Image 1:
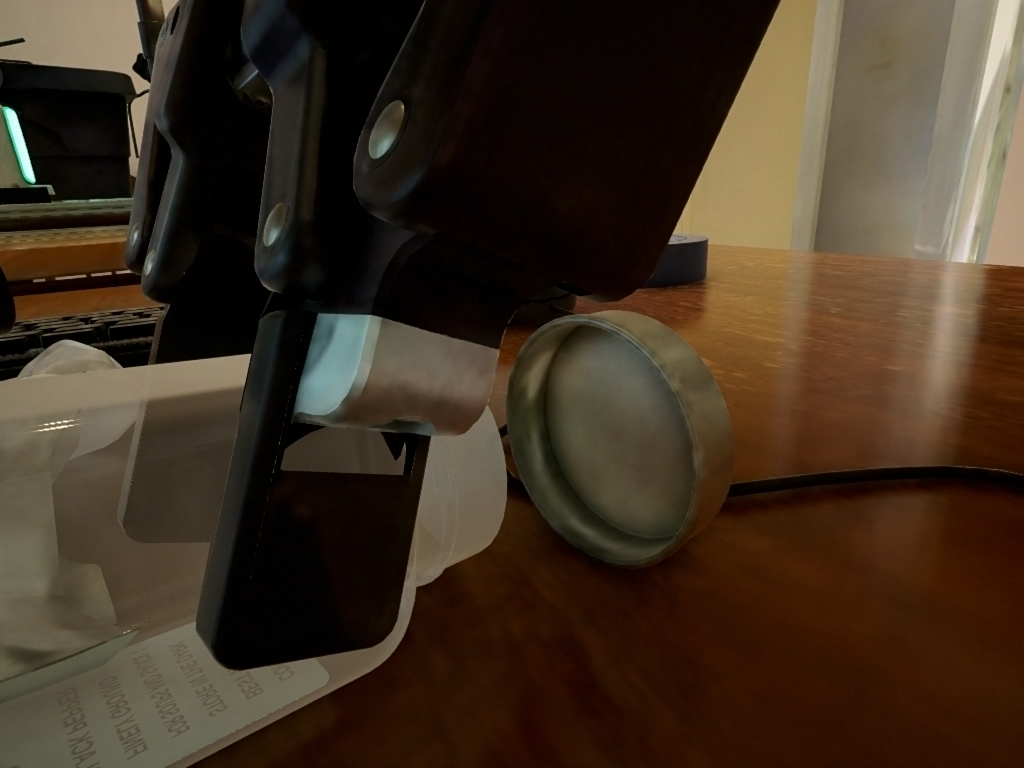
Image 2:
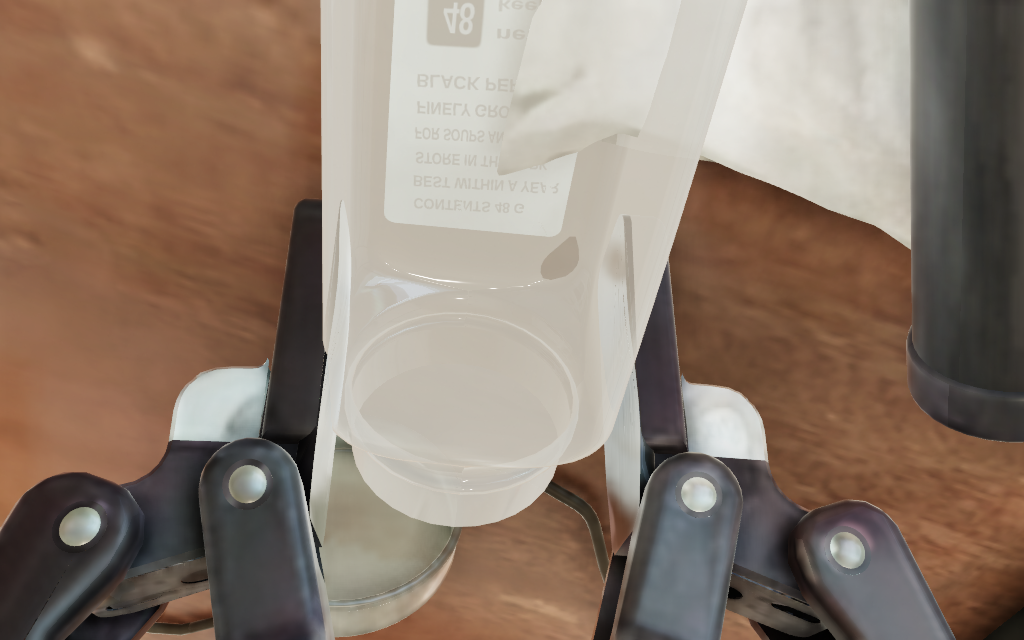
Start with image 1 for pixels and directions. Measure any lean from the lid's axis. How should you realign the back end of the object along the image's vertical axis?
Tilt it down
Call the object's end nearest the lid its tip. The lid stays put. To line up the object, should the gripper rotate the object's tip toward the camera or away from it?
Rotate the tip 2° toward the camera.
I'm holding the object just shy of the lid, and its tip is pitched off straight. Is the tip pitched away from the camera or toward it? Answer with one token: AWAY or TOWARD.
AWAY
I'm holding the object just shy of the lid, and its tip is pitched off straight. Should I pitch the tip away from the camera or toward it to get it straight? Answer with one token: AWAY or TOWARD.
TOWARD
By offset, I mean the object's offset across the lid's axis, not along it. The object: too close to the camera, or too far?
Too far
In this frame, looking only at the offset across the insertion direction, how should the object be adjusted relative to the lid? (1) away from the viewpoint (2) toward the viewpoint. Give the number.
2
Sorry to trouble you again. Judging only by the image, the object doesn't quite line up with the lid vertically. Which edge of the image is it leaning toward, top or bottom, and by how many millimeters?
Top, 7.1 mm
